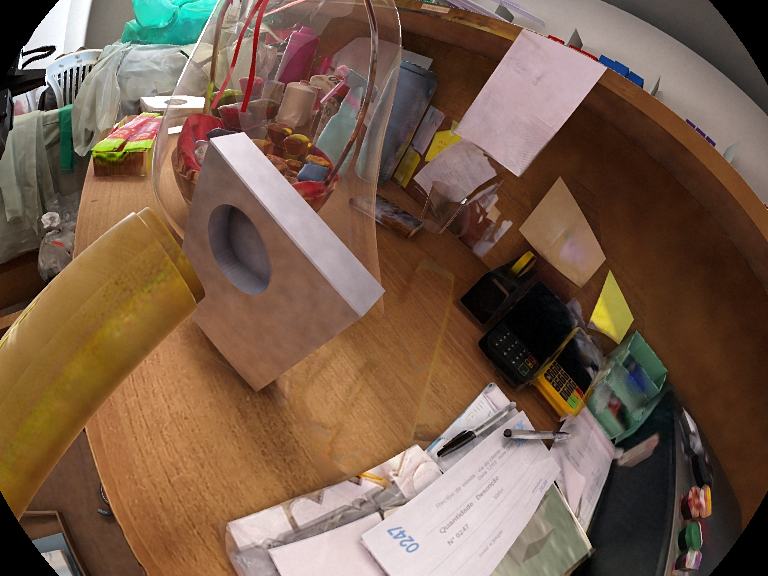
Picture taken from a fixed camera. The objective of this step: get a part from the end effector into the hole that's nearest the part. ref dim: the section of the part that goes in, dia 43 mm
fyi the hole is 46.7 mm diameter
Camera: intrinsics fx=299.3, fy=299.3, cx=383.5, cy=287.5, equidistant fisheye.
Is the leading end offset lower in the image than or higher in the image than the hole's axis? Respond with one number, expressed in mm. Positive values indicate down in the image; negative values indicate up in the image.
-11.7
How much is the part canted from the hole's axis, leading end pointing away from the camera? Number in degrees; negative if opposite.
-12
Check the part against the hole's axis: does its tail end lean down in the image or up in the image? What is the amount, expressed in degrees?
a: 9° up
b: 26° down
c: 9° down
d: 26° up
c
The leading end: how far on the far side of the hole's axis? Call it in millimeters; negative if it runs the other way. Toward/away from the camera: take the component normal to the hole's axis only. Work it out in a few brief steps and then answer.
Leading end at (173, 254), hole at (236, 251)
Gap along the axis ≈ 35.1 mm
Pushed straight in, it lands at (241, 220)
Its miss has a component of 17.9 px closer to the camera
Scale that way ≈ 1.19 px/mm
Offset = 17.9 / 1.19 = 15.0 mm
Final answer: -15.0
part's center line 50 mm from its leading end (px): (75, 344)
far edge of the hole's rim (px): (215, 260)
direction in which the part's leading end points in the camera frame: [0.54, -0.62, 0.57]
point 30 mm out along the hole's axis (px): (185, 281)
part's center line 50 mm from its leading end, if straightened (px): (58, 326)
